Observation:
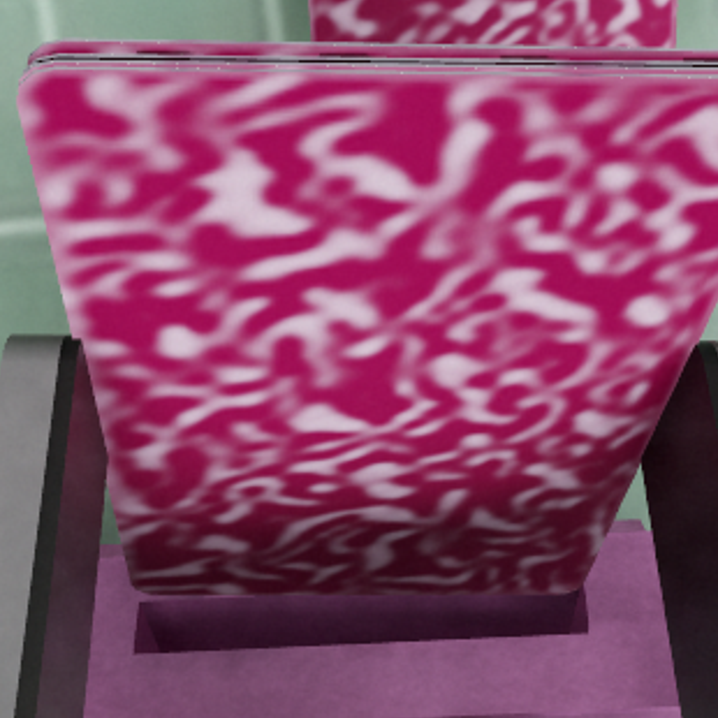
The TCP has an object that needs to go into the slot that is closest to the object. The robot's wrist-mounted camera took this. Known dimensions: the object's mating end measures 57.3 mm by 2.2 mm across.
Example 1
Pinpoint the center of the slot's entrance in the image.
[359, 617]
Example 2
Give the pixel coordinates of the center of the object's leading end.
[357, 587]
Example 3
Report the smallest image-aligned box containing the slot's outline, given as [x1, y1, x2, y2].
[133, 580, 591, 654]
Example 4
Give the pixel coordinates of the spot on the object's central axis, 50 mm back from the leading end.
[385, 367]
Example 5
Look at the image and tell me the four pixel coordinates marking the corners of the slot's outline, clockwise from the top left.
[137, 601], [583, 580], [591, 633], [133, 654]
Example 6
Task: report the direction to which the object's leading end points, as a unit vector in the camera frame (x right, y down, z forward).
[-0.03, 0.60, 0.80]
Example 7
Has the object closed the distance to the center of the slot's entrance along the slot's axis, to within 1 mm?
No
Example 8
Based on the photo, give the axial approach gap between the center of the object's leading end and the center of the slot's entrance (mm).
14 mm
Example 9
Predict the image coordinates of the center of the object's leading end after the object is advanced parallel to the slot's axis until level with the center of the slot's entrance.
[361, 632]
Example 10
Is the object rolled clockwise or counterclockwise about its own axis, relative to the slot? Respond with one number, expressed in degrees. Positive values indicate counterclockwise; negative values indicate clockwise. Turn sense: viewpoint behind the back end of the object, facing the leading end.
-1
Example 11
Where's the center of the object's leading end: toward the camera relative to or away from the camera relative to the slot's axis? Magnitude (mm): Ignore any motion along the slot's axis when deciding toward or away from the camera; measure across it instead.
Toward, 2 mm
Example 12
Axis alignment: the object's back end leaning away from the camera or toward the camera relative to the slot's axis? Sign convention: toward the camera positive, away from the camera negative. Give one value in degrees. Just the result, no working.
1
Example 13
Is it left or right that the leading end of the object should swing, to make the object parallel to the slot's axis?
Right
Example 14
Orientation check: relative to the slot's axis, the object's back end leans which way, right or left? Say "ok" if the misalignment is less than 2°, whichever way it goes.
Right
